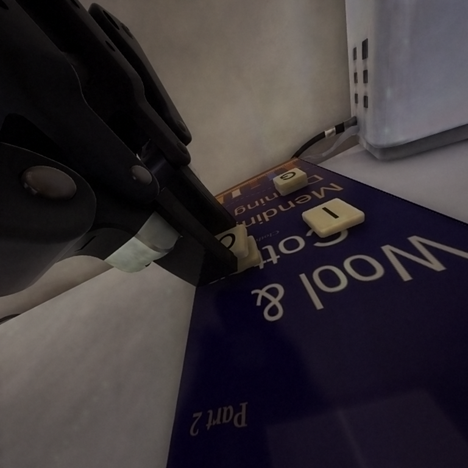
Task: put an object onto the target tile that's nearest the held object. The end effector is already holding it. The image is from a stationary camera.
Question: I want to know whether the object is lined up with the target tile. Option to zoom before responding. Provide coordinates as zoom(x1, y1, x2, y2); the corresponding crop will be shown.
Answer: zoom(180, 210, 280, 310)
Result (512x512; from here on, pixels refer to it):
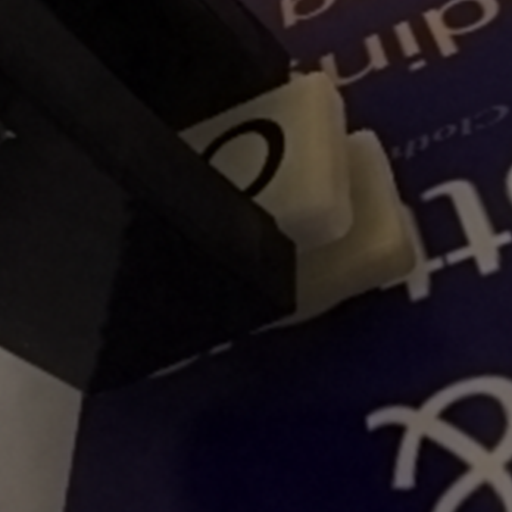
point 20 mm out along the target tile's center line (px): (204, 55)
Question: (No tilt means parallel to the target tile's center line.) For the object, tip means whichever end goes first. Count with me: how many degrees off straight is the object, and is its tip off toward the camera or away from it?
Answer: 2 degrees, away from the camera.
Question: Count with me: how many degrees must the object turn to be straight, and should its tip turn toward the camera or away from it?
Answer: 2 degrees, toward the camera.
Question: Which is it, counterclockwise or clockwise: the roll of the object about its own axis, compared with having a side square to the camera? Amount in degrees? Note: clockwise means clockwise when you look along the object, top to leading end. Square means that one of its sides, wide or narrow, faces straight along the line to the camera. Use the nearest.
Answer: clockwise, 29°
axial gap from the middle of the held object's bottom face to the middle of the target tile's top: 5.2 mm
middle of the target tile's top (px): (298, 210)
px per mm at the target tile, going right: 9.9
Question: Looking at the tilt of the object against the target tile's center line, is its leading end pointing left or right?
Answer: right
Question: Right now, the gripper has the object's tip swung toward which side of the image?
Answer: Right
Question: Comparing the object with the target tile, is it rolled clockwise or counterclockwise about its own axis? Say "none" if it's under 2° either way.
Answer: clockwise
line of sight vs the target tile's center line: 53°
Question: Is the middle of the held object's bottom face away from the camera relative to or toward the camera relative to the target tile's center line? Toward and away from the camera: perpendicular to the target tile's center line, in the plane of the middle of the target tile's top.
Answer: toward
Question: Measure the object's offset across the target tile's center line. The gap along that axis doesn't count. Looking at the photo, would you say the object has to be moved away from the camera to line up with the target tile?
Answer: Yes
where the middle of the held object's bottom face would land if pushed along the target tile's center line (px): (282, 229)
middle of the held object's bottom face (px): (259, 193)
